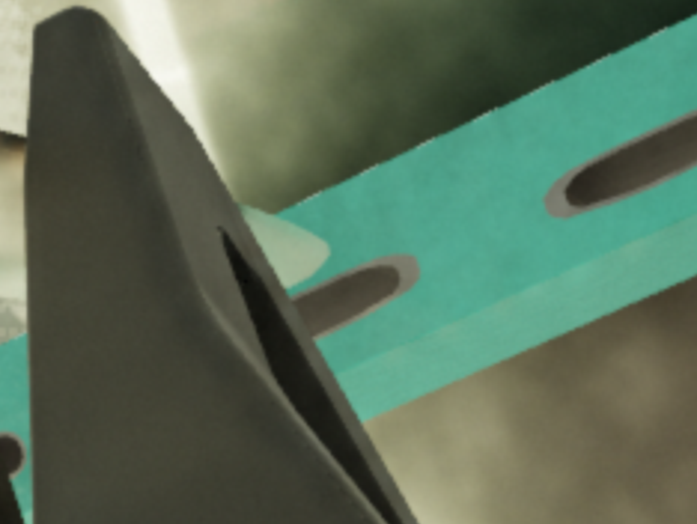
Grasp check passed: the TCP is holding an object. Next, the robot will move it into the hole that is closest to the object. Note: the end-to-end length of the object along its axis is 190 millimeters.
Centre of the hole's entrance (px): [315, 312]
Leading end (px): [282, 283]
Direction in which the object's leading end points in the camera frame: [0.33, 0.05, 0.94]
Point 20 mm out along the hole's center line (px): [240, 297]
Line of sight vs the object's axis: 18 degrees
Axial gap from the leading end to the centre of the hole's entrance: 10 mm
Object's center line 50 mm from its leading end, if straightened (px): [37, 227]
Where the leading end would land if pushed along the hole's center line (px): [318, 292]

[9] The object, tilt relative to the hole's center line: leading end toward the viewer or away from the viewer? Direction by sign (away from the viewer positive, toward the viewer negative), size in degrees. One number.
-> 0

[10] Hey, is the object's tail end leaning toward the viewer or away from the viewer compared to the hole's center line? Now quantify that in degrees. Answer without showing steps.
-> 0 degrees
